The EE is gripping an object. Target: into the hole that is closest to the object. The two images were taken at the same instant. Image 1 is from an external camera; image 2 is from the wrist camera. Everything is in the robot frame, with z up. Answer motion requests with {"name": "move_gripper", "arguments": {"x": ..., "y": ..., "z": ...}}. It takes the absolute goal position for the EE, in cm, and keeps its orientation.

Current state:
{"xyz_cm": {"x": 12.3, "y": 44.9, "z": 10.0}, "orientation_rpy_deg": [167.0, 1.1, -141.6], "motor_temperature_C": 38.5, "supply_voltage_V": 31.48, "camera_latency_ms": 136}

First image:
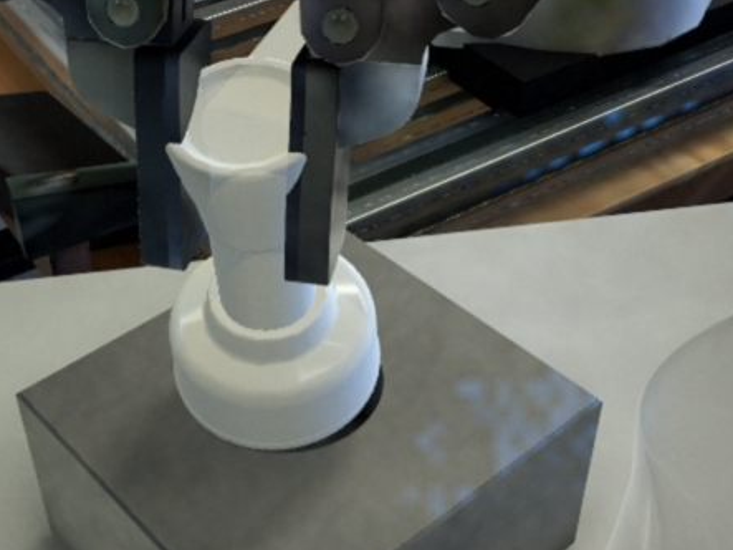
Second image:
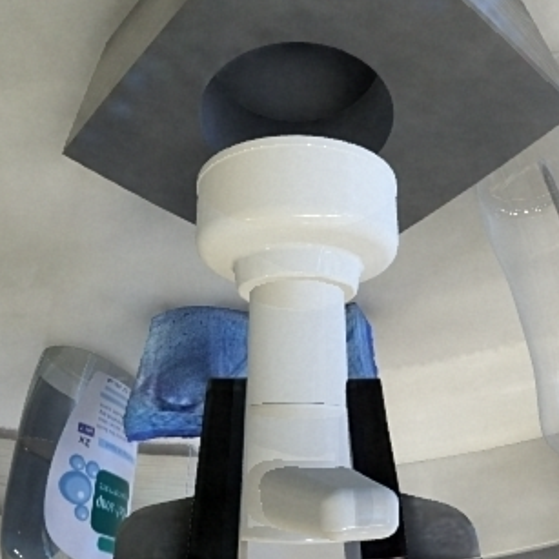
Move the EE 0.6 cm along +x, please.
{"name": "move_gripper", "arguments": {"x": 12.9, "y": 44.9, "z": 10.0}}

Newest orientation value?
[167.0, 1.1, -141.6]

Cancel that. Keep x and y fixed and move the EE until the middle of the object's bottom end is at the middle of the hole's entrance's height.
{"name": "move_gripper", "arguments": {"x": 12.3, "y": 44.9, "z": 8.7}}
